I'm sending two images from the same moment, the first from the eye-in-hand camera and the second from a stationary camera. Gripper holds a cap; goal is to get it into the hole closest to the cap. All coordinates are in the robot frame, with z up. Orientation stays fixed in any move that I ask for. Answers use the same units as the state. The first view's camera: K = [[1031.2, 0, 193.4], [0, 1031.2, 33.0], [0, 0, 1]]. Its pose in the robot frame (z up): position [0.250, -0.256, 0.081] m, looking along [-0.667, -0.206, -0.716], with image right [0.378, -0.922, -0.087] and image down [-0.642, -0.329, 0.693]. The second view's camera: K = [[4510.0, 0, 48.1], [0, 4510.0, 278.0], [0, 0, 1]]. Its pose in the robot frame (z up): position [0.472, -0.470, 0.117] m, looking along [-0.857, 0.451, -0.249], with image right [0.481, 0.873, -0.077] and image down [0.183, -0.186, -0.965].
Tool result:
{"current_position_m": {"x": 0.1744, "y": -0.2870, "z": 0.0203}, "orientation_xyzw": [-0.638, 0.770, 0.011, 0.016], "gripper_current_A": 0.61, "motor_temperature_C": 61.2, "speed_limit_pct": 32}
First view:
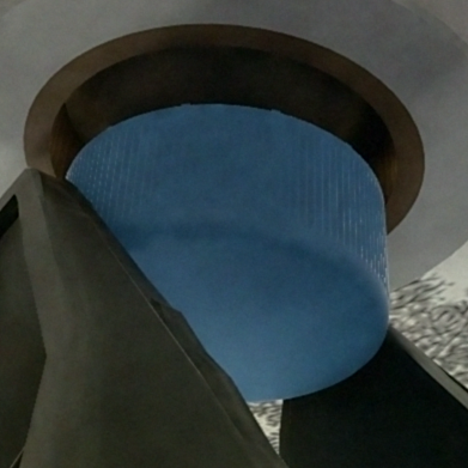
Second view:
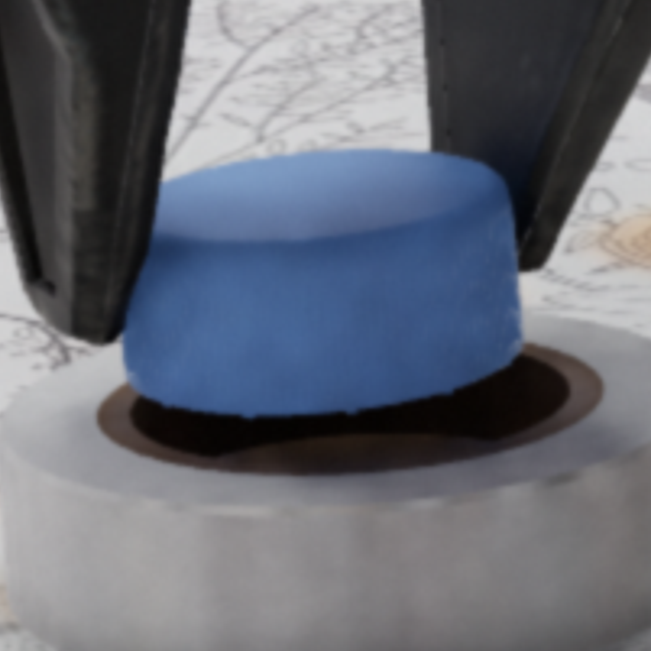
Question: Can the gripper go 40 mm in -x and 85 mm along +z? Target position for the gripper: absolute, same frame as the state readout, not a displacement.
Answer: {"x": 0.1344, "y": -0.2870, "z": 0.1053}
